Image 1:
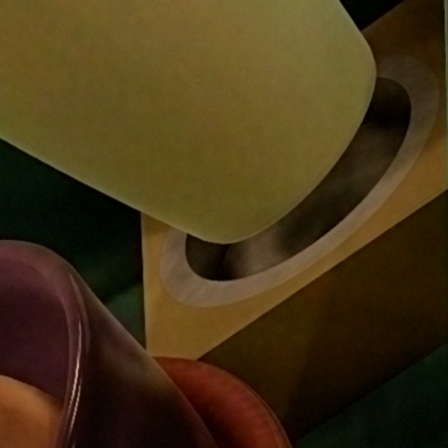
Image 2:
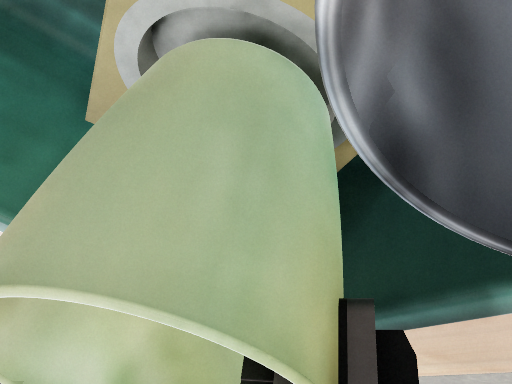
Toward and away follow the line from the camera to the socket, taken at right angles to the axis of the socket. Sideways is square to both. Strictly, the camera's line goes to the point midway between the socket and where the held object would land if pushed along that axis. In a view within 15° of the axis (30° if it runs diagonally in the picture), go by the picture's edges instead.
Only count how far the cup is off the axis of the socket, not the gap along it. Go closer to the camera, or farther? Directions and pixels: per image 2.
Closer.
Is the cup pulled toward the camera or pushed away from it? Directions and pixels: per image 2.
pushed
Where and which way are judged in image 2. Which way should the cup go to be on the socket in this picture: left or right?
left
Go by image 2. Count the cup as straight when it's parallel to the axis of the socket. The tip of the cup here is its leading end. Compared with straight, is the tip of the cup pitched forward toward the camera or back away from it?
The tip is pitched back away from the camera.
